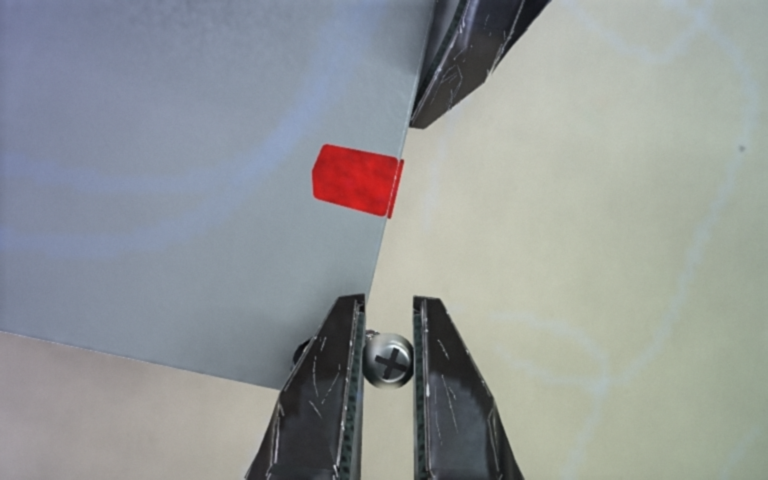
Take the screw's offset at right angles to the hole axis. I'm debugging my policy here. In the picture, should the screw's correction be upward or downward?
Downward

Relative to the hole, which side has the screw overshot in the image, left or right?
Right

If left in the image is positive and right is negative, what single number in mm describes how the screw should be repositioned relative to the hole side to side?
+7.6 mm

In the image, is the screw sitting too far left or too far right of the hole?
Right
